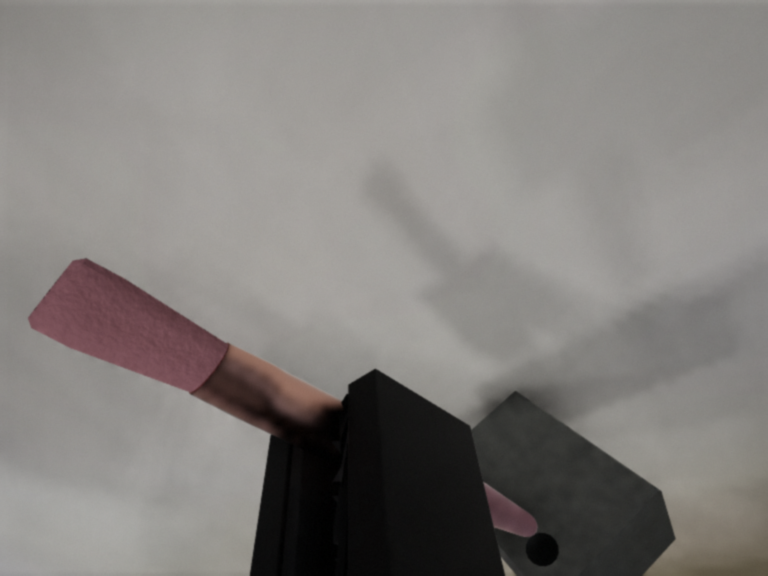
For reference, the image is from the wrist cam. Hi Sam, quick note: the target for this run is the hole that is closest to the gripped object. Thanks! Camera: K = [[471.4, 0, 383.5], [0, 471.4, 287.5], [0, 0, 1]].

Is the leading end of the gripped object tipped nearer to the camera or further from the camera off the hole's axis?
Further
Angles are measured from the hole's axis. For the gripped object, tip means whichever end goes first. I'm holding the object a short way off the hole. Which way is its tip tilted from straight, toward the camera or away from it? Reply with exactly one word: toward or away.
away
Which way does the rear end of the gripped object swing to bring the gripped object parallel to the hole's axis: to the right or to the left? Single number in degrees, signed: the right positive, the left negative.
18
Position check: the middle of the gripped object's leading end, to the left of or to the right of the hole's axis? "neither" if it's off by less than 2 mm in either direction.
neither
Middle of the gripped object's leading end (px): x=531, y=527
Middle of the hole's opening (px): x=541, y=549
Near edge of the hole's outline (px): x=550, y=564
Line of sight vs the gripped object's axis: 31 degrees
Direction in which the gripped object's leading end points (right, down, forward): [0.67, 0.52, 0.53]
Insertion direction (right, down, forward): [0.45, 0.75, 0.49]
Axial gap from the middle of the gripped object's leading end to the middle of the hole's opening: 11.0 mm
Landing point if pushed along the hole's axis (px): x=543, y=548
